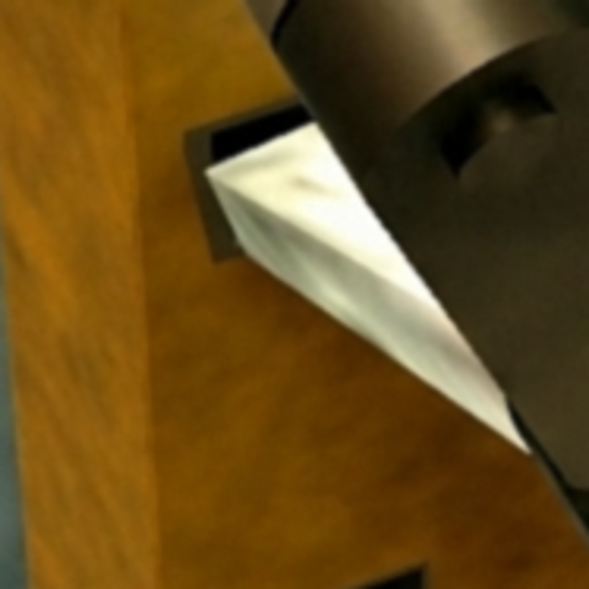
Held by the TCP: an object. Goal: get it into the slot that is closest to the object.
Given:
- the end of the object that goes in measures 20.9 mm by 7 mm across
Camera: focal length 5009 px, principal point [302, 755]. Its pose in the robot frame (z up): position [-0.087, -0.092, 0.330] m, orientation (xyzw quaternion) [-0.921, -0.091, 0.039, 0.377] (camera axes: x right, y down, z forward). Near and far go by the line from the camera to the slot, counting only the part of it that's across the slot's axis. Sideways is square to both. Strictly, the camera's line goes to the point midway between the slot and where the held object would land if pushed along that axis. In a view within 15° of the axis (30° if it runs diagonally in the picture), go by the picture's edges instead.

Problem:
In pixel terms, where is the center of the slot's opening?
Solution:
[369, 142]
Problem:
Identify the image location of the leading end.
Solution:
[331, 160]
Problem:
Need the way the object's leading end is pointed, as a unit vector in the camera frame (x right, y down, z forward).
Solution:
[-0.51, -0.40, 0.76]
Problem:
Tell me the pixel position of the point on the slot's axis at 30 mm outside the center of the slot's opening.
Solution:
[566, 387]
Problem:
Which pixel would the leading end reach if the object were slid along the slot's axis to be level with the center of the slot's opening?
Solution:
[305, 128]
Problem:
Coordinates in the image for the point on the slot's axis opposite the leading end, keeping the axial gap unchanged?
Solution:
[395, 174]
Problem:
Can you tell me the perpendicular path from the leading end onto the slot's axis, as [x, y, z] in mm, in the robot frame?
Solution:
[4.1, 3.1, -3.1]
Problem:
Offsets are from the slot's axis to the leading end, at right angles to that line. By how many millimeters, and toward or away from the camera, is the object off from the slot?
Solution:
5.2 mm toward the camera.
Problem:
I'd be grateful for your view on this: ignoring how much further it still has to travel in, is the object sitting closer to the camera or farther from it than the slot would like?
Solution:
closer
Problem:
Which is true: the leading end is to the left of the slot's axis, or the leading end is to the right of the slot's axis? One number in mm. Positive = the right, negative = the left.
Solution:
-3.0
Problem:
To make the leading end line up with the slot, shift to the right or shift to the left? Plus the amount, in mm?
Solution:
3.0 mm right
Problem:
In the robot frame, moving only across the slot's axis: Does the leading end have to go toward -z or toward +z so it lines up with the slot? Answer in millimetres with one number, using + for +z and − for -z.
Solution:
-3.1
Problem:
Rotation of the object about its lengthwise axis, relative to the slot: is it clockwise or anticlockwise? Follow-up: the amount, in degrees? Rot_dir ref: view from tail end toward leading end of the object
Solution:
1° anticlockwise
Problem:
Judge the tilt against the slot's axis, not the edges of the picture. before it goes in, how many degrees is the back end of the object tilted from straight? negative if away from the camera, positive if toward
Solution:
+10°
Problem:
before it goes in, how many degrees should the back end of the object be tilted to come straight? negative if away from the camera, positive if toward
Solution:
-10°
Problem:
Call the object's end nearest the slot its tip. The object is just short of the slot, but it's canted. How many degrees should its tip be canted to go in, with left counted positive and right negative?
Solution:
-12°
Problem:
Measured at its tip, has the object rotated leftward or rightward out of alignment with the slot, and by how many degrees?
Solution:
Leftward, 12°
